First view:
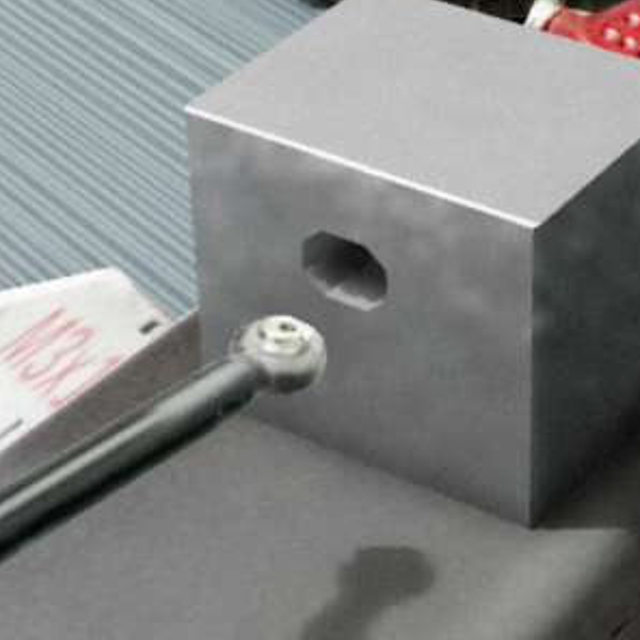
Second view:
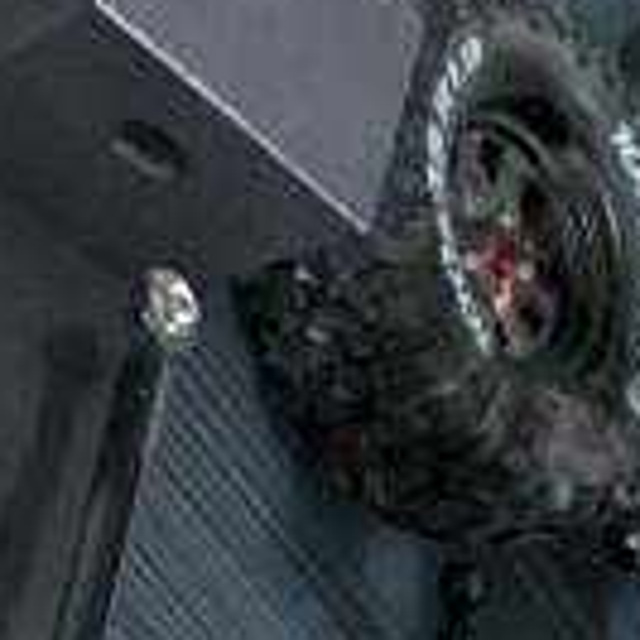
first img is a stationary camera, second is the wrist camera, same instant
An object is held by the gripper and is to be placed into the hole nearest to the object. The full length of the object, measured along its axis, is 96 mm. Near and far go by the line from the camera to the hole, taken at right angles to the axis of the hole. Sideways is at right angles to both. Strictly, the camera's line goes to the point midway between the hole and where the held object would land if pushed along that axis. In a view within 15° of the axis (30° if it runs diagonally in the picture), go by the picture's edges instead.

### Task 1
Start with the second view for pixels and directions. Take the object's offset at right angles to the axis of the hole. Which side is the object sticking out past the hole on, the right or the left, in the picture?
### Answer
right
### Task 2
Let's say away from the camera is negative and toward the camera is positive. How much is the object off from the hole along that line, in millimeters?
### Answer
-1.2 mm
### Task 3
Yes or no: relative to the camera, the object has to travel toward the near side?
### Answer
Yes
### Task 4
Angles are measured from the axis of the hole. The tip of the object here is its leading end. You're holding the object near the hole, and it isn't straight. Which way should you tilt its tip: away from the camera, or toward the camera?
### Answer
toward
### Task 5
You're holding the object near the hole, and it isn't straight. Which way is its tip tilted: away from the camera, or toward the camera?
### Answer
away
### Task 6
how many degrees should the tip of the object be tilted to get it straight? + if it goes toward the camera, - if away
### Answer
+7°
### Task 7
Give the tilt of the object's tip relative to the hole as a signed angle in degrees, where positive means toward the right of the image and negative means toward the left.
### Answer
-4°
